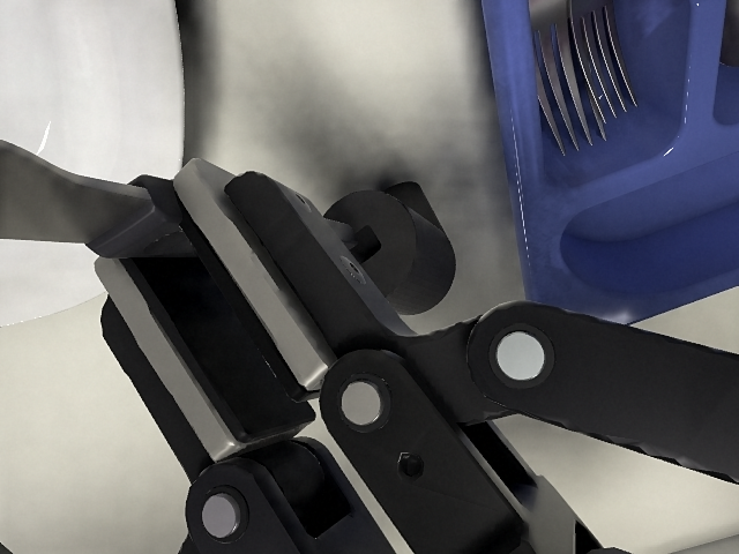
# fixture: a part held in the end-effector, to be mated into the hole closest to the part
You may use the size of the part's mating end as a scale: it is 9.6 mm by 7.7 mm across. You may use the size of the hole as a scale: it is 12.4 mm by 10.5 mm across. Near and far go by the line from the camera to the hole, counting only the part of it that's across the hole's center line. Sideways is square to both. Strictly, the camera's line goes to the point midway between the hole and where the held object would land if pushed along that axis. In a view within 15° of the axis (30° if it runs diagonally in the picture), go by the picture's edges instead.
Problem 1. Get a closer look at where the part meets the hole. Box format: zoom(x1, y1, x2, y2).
zoom(270, 180, 390, 300)
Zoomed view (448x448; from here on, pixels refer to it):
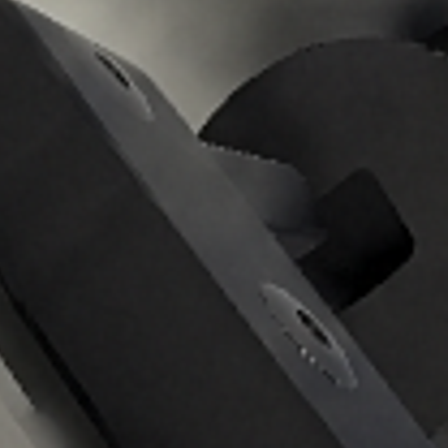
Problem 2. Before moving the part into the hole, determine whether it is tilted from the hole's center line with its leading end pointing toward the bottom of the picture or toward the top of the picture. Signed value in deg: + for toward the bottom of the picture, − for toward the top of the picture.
-4
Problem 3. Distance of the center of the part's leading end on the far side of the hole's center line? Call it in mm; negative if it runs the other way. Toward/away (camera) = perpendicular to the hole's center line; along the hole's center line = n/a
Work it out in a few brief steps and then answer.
Leading end at (273, 224), hole at (341, 247)
Gap along the axis ≈ 10.4 mm
Pushed straight in, it lands at (325, 246)
Its miss has a component of 15.6 px further from the camera
Scale that way ≈ 9.7 px/mm
Offset = 15.6 / 9.7 = 1.6 mm
Answer: 1.6
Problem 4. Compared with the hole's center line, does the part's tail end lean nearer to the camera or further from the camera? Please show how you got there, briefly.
Leading end at (273, 224)
10 mm back along its center line: (241, 220)
If it were straight, that would be at (219, 200)
The difference has a component of 26.4 px nearer to the camera
At about 10.44 px/mm, that's 26.4 / 10.44 = 2.5 mm
Its tail end leans asin(2.5 / 10) = 14° that way, so its leading end points further from the camera
Answer: nearer
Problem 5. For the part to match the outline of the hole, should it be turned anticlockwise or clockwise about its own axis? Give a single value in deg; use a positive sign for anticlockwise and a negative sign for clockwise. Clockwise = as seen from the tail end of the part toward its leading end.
6
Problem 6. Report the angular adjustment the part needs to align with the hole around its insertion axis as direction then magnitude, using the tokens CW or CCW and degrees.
CCW 6
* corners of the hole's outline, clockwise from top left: (263, 242), (366, 161), (423, 252), (316, 332)
